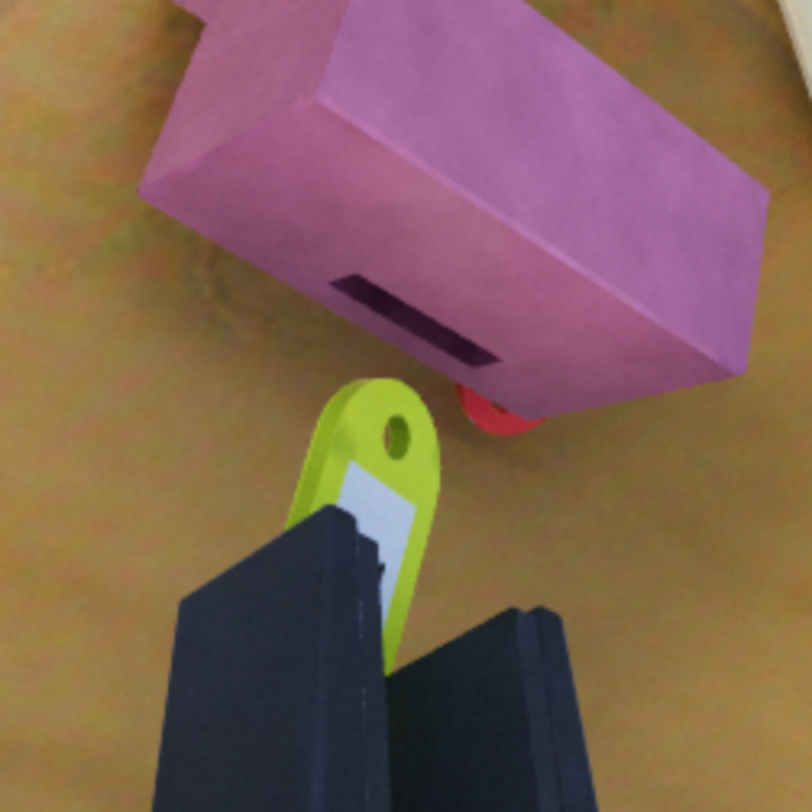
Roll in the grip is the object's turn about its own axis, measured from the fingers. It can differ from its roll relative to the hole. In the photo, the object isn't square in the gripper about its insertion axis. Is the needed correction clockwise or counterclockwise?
Counterclockwise

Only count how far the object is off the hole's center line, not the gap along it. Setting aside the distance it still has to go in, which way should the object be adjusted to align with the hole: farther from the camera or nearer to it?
Farther

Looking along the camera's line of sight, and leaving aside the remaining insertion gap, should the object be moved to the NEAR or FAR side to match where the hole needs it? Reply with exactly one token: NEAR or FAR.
FAR

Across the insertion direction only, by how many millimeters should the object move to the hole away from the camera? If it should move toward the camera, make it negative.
+2.9 mm

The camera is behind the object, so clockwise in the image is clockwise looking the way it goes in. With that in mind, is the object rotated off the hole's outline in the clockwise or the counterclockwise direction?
It's rotated off in the clockwise direction.

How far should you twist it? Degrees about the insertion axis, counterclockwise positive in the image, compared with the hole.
+17

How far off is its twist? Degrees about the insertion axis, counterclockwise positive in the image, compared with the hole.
-17
